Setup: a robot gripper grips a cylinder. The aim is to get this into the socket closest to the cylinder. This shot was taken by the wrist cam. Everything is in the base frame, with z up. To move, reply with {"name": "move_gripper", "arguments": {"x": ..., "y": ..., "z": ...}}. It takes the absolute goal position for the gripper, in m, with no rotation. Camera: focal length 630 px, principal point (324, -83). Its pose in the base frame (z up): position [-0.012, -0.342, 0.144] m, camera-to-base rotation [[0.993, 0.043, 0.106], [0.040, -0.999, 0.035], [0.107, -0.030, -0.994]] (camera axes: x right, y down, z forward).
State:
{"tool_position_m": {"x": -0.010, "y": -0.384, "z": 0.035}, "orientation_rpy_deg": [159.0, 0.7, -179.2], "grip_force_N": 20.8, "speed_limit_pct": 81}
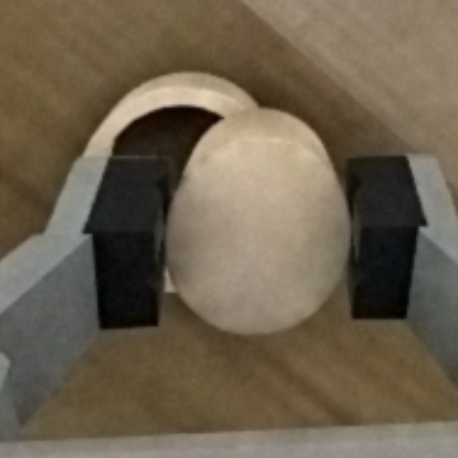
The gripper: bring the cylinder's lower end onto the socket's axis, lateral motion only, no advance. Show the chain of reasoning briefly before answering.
Now at {"x": -0.010, "y": -0.384, "z": 0.035}
Move by {"x": -0.016, "y": -0.002, "z": 0.000}
x: -0.010 - 0.016 = -0.026
y: -0.384 - 0.002 = -0.386
z: 0.035 + 0.000 = 0.035
Answer: {"name": "move_gripper", "arguments": {"x": -0.026, "y": -0.386, "z": 0.035}}

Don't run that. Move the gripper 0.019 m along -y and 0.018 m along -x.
{"name": "move_gripper", "arguments": {"x": -0.028, "y": -0.403, "z": 0.035}}
